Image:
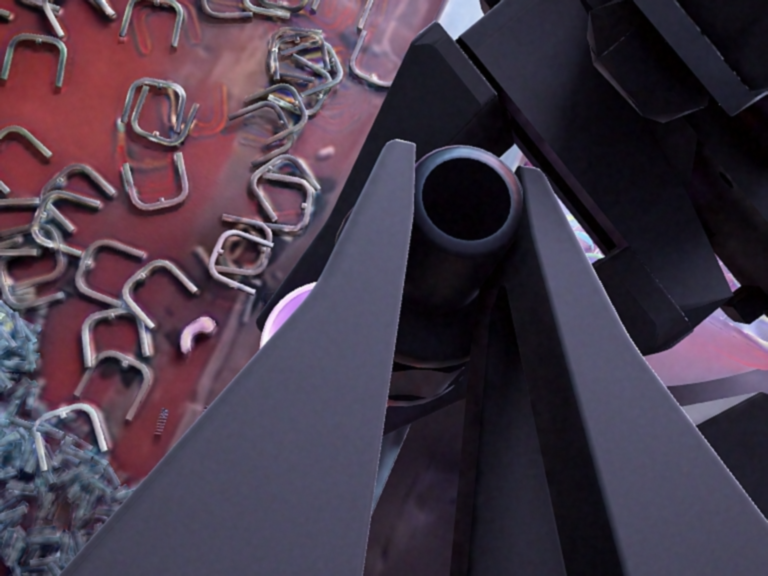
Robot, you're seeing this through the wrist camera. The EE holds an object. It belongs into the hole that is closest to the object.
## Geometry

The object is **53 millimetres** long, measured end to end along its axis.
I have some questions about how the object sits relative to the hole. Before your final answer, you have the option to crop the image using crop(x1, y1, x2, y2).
crop(260, 170, 620, 530)
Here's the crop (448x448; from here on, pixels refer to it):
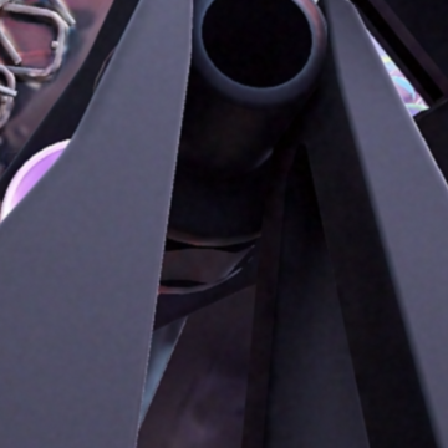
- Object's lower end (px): (171,196)
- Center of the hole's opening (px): (92,226)
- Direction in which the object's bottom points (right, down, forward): [-0.14, 0.33, 0.94]
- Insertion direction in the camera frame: [-0.13, 0.22, 0.97]

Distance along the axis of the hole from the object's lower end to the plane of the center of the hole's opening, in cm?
Unclear when looking along the axis: about 2.40 to 4.30 cm. A look from the side would settle it.
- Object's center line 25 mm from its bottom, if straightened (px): (202,159)
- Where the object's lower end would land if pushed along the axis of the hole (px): (143,231)

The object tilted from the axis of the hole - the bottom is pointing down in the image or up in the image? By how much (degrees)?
6 degrees down

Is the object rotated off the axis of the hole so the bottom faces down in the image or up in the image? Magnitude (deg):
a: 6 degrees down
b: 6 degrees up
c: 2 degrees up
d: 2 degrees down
a

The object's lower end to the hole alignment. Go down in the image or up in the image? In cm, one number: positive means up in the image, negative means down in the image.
0.07

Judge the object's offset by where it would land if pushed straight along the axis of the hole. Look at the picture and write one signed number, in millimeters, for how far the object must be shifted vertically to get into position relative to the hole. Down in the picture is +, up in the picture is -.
-0.7 mm

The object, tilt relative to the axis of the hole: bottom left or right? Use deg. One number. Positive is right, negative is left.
-1
